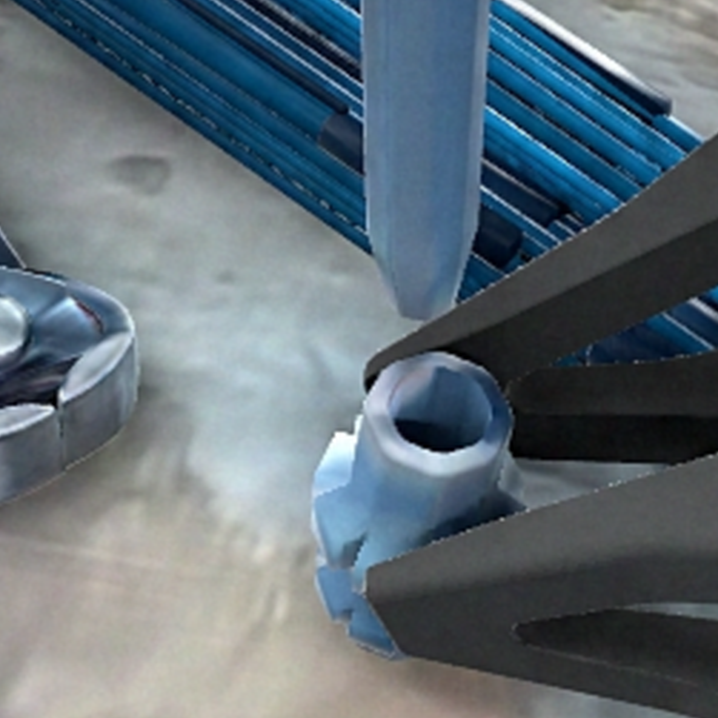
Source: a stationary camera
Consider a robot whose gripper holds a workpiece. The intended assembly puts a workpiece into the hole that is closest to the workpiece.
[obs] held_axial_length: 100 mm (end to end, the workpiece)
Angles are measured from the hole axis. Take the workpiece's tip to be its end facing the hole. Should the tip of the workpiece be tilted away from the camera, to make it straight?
Yes
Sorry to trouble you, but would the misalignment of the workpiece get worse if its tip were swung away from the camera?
No
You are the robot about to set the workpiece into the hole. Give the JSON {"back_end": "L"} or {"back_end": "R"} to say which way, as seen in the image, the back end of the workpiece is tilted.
{"back_end": "L"}
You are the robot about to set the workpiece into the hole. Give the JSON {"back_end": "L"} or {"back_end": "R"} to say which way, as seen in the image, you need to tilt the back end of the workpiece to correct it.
{"back_end": "R"}
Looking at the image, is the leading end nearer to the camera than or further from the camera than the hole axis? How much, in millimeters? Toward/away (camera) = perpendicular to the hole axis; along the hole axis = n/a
Further, 4.3 mm
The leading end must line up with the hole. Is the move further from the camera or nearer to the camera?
Nearer
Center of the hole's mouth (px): [440, 409]
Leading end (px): [421, 295]
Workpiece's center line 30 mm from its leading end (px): [426, 42]
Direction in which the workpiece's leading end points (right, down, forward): [-0.05, 0.63, 0.77]
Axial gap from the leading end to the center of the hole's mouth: 11.7 mm
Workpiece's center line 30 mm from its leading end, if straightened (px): [467, 69]
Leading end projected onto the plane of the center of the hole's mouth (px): [407, 367]
